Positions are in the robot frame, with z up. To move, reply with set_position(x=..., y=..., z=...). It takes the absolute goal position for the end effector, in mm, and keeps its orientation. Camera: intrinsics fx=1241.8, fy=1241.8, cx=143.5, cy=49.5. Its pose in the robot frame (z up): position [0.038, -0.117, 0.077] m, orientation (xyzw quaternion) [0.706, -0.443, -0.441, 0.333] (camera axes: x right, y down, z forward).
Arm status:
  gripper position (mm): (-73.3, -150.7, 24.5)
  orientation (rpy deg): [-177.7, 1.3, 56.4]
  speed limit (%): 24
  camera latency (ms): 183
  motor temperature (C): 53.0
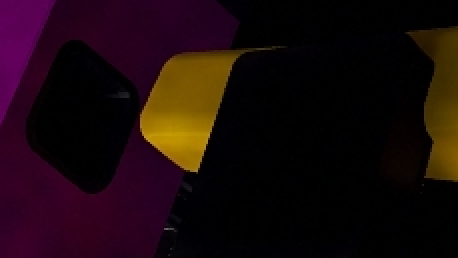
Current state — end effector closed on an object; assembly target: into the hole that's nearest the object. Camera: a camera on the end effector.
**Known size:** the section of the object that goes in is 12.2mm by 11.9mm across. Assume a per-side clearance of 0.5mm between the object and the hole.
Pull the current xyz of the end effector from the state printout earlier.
(-73.3, -150.7, 24.5)

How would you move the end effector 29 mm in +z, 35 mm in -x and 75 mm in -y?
set_position(x=-108.3, y=-225.7, z=53.5)
